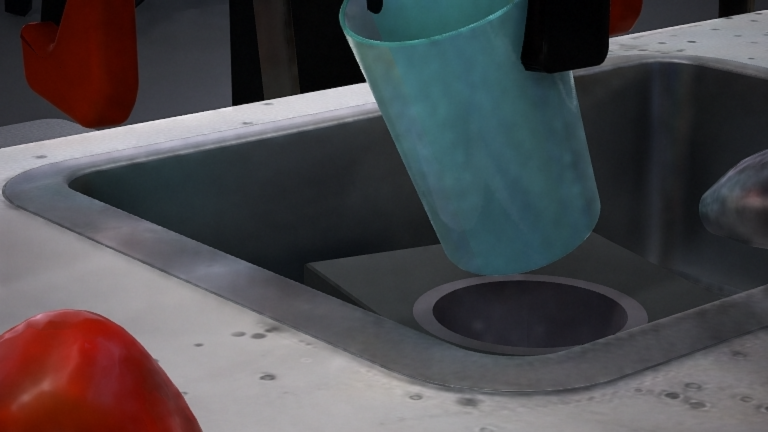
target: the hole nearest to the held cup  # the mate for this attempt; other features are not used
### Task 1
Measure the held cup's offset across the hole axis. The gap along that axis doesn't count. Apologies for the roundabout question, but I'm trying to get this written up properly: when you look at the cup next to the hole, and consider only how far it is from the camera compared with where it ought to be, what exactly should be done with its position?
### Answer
Move it closer to the camera

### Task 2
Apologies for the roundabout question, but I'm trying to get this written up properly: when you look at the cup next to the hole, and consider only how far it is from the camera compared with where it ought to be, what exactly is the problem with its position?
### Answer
It's too far from the camera

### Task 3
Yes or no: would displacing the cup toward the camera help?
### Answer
Yes

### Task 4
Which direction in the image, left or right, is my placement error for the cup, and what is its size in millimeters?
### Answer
Left, 2.4 mm

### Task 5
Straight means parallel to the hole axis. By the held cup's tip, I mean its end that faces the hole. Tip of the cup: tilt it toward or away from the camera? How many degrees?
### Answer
Toward, 18°

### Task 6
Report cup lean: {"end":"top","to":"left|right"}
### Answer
{"end":"top","to":"left"}
